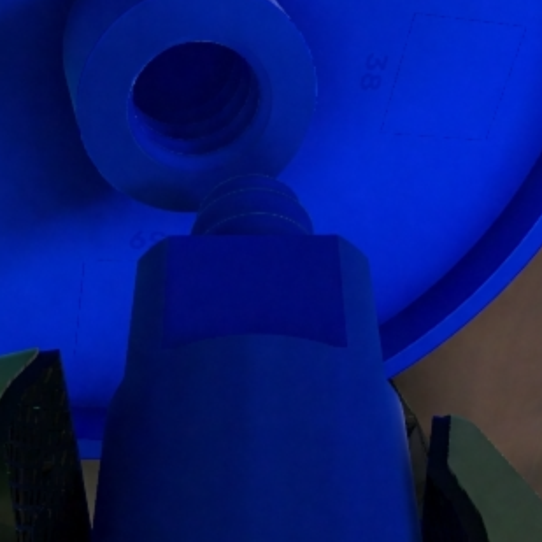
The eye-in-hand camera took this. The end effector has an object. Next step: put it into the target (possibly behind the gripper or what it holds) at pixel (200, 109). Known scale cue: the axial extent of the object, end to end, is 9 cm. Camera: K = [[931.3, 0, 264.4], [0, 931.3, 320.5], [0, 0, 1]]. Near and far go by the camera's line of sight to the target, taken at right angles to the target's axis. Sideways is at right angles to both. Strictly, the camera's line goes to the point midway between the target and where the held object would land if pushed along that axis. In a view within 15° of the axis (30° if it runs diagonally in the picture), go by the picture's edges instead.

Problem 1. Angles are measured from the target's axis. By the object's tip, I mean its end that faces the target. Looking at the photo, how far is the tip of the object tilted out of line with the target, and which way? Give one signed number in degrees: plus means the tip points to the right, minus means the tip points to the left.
16°

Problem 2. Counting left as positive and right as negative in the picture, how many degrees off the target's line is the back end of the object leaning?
16°

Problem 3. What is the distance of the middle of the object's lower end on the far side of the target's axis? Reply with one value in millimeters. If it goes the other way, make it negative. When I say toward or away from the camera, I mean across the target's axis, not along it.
16.3

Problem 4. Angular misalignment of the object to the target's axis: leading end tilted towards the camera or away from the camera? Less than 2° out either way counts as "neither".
towards

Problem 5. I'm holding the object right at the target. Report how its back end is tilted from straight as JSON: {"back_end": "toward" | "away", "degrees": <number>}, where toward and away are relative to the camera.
{"back_end": "away", "degrees": 4}

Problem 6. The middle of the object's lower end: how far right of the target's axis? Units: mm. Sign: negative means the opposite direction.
0.6
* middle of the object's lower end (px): [252, 208]
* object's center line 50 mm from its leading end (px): [255, 435]
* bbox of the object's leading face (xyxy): [203, 169, 301, 244]
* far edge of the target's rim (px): [228, 166]
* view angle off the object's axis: 40°
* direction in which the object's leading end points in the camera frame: [-0.02, -0.74, 0.68]
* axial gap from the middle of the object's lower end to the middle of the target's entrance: 11.0 mm
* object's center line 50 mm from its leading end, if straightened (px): [341, 389]
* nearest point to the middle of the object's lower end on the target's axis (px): [213, 137]
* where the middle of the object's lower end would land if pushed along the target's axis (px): [237, 178]
